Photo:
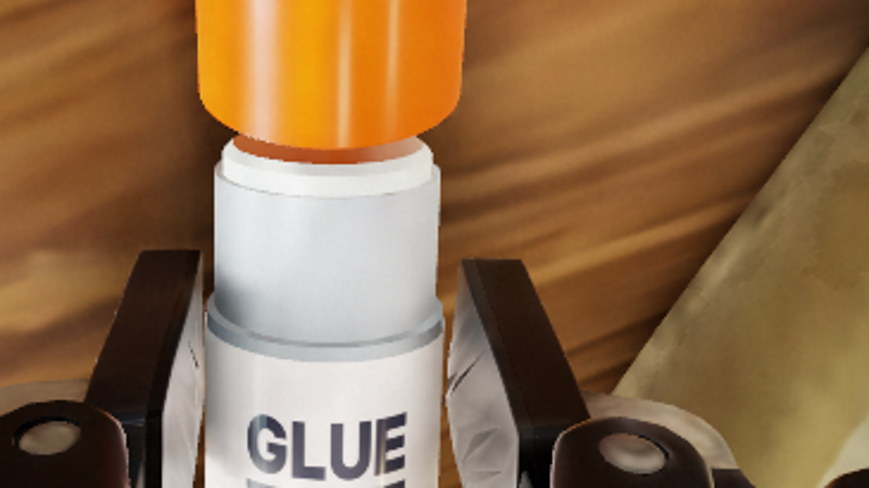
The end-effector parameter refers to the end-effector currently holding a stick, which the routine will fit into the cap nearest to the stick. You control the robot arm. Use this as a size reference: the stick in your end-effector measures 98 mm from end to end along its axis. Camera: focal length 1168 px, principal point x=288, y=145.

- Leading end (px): x=327, y=140
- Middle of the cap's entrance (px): x=329, y=88
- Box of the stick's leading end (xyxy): [223, 119, 431, 164]
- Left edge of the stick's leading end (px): x=222, y=138
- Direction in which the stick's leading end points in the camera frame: [0.01, -0.98, -0.22]
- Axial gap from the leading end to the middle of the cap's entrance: 6.2 mm
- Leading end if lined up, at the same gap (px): x=329, y=140
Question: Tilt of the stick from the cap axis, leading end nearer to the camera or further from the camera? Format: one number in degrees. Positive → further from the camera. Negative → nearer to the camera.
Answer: 16
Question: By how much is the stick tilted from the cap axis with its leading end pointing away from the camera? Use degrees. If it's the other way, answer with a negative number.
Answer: 16
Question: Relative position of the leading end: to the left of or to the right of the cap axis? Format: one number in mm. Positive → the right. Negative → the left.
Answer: -0.2
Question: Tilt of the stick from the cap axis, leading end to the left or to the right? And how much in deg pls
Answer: 0°
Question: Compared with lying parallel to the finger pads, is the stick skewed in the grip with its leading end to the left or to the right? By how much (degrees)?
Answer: Left, 1°
